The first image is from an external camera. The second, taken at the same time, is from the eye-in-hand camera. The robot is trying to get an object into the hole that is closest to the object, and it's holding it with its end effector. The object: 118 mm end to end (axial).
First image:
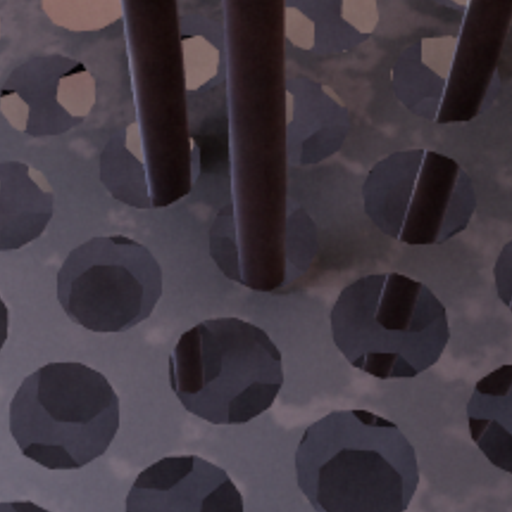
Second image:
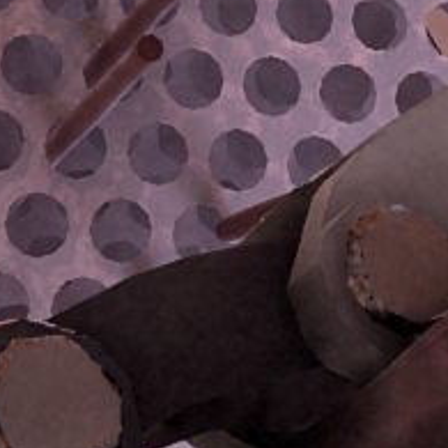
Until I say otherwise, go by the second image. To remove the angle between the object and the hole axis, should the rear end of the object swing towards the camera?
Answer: yes

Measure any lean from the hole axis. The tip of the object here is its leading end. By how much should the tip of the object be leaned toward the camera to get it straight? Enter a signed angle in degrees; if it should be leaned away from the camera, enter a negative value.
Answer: -2°

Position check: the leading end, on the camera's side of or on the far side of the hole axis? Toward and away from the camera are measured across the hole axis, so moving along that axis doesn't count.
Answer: far side

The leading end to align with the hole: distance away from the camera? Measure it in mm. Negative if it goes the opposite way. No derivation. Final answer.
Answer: -3
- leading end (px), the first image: (262, 270)
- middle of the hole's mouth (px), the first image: (261, 240)
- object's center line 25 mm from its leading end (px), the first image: (259, 91)
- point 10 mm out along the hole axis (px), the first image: (259, 173)
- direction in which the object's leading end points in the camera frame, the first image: [0.19, 0.47, 0.86]
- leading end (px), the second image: (227, 231)
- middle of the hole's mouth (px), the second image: (203, 236)
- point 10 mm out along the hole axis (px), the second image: (227, 227)
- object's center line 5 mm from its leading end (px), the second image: (241, 225)
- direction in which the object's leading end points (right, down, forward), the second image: [-0.31, 0.27, 0.91]
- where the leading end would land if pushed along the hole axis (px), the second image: (225, 232)
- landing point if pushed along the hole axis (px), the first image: (262, 276)
